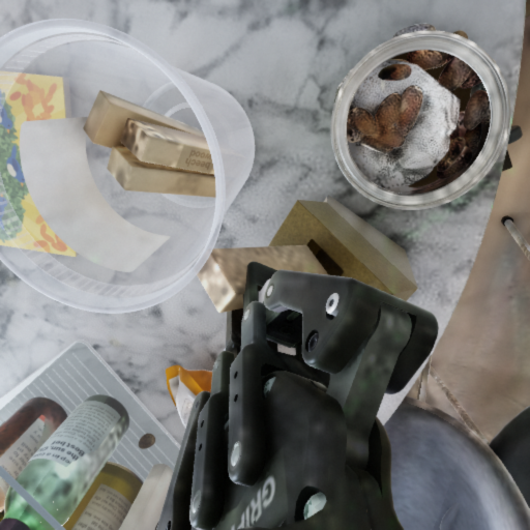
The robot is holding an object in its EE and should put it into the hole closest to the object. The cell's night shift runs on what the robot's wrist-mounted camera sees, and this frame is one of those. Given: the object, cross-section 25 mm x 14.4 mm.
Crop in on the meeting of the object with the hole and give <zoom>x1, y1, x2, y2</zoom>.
<zoom>190, 170, 400, 380</zoom>
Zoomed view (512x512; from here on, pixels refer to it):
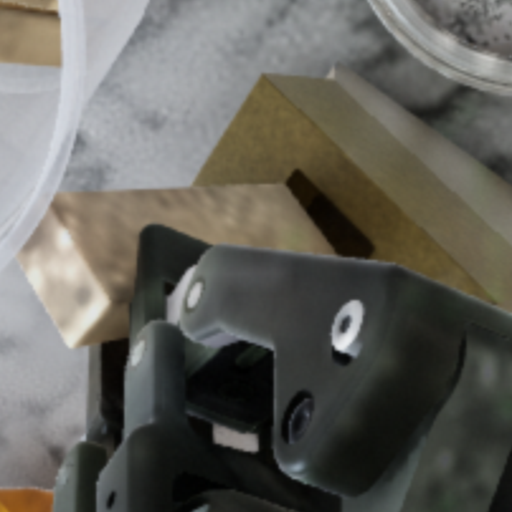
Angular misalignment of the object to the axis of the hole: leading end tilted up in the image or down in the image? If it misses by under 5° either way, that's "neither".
neither
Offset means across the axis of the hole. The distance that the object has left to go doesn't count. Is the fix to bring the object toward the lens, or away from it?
Toward the lens, 2 mm.
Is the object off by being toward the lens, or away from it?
Away from the lens, 2 mm.
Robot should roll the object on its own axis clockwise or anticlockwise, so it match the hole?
anticlockwise
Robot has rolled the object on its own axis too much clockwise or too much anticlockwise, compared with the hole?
clockwise
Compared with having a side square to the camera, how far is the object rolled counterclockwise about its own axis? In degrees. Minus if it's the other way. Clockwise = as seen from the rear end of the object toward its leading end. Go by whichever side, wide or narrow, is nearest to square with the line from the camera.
34
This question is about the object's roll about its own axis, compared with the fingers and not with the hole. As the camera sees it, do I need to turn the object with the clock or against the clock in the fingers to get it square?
against
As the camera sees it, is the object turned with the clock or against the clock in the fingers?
with
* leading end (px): [296, 243]
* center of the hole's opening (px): [315, 233]
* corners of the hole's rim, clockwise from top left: [296, 166], [376, 247], [333, 302], [258, 221]
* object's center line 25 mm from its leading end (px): [227, 251]
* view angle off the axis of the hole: 34°
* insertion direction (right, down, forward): [0.65, -0.06, 0.76]
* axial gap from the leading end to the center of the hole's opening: 5 mm
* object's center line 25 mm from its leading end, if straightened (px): [228, 251]
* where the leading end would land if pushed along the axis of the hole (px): [307, 242]
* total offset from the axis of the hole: 3 mm
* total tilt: 0°
